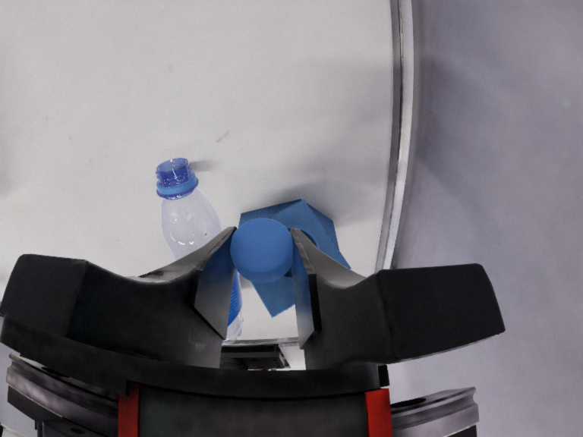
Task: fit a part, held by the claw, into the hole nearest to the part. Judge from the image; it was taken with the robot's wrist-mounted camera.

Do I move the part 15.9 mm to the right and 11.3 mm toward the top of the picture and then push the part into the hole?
Not yet. Tilt the part's tail end 13.3° toward the bottom of the picture, pivoting on its leading end. Then make that move, and push it straight in.
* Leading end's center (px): (263, 254)
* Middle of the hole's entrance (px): (292, 250)
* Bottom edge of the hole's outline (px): (292, 277)
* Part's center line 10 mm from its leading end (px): (261, 245)
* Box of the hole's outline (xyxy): [264, 224, 319, 277]
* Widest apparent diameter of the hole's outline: 55 px
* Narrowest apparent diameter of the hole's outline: 52 px
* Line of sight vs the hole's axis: 14.6°
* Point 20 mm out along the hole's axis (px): (292, 241)
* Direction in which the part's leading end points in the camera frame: [0.00, 0.57, 0.82]
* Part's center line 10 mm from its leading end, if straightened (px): (261, 250)
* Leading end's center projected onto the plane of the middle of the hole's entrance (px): (267, 266)
